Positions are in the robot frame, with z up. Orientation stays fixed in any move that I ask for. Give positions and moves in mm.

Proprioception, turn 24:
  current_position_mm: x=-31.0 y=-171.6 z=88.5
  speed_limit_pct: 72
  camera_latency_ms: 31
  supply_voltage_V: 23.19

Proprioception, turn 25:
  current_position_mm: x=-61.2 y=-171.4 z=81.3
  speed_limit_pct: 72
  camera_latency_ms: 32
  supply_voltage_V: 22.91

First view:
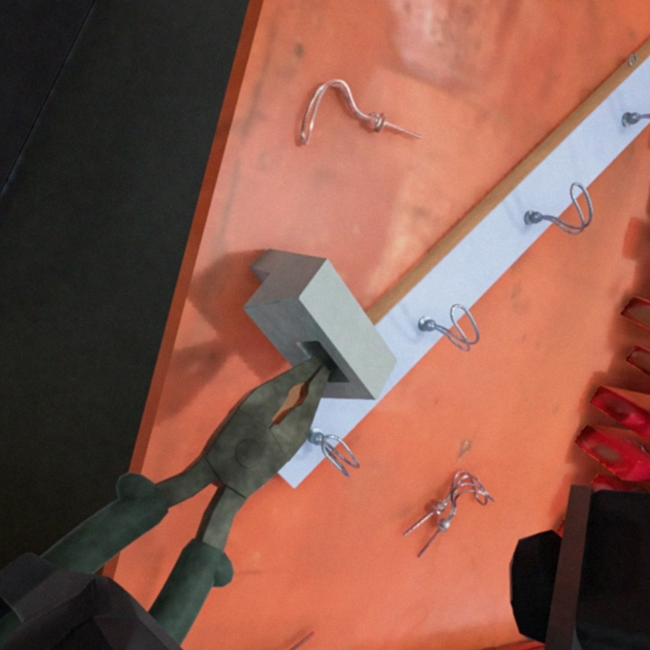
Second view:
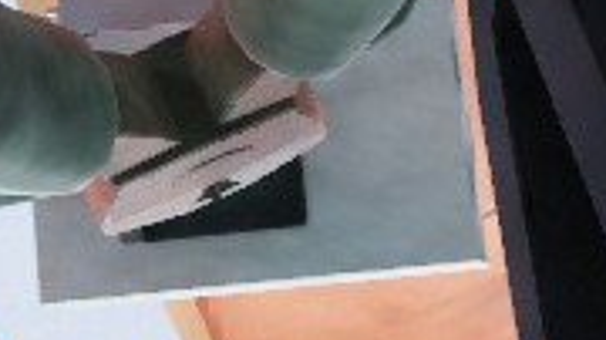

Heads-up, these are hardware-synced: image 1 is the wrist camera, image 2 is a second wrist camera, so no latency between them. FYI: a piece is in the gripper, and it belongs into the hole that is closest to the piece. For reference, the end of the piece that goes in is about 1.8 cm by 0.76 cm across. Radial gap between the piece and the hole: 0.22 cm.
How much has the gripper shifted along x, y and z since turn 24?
x=-30.2 y=0.2 z=-7.2
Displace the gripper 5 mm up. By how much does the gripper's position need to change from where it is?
x=0.0 y=0.0 z=5.0
